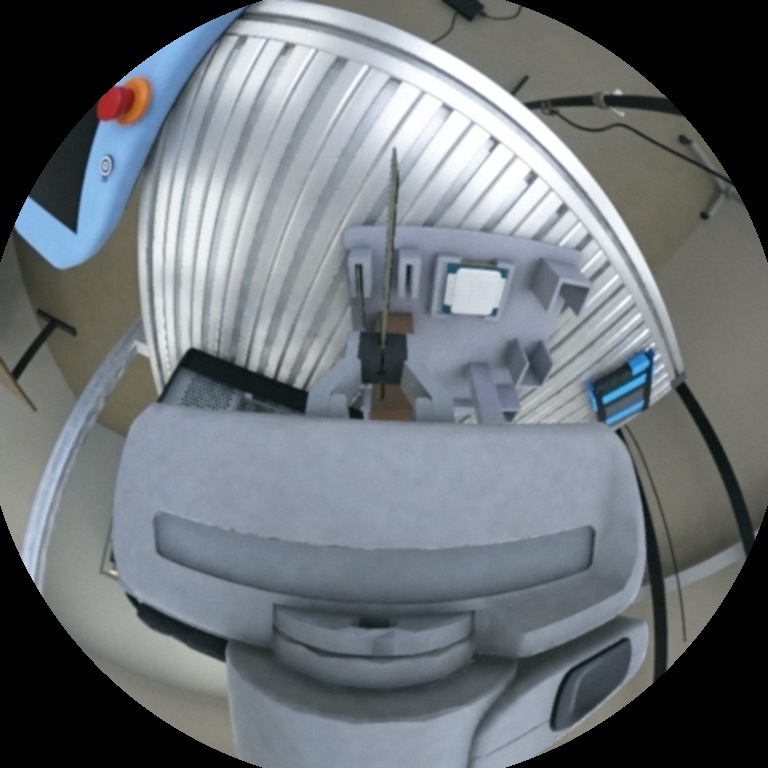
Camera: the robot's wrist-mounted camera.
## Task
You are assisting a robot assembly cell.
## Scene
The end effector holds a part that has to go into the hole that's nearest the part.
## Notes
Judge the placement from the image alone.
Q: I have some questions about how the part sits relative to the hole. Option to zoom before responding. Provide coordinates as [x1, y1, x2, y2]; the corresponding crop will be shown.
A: [220, 200, 550, 530]
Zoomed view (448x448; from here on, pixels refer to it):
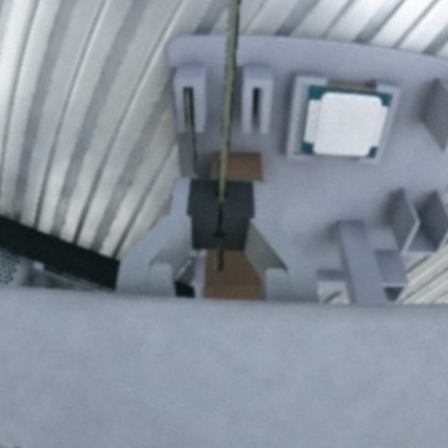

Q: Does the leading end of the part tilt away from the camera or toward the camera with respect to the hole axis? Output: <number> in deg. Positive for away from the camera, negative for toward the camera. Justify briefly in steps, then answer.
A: Leading end at x=216, y=260
50 mm back along its center line: x=220, y=189
If it were straight, that would be at x=214, y=174
The difference has a component of 14.0 px toward the camera
At about 1.76 px/mm, that's 14.0 / 1.76 = 8.0 mm
Its tail end leans asin(8.0 / 50) = 9° that way, so its leading end points away from the camera
Final answer: 9

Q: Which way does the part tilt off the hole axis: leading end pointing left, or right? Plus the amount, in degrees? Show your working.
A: Leading end at x=216, y=260
50 mm back along its center line: x=220, y=189
If it were straight, that would be at x=214, y=174
The difference has a component of 6.1 px right
At about 2.81 px/mm, that's 6.1 / 2.81 = 2.2 mm
Its tail end leans asin(2.2 / 50) = 3° that way, so its leading end points left
Final answer: Left, 3 degrees

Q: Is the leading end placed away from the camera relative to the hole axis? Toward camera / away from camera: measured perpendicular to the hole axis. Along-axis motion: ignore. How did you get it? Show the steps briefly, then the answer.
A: Leading end at x=216, y=260, hole at x=221, y=246
Gap along the axis ≈ 9.8 mm
Pushed straight in, it lands at x=216, y=273
Its miss has a component of 26.8 px toward the camera
Scale that way ≈ 1.57 px/mm
Offset = 26.8 / 1.57 = 17.1 mm
Final answer: No
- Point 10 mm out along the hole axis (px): x=221, y=233
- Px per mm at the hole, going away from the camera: 1.5
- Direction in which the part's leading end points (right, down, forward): [-0.04, 0.52, 0.85]
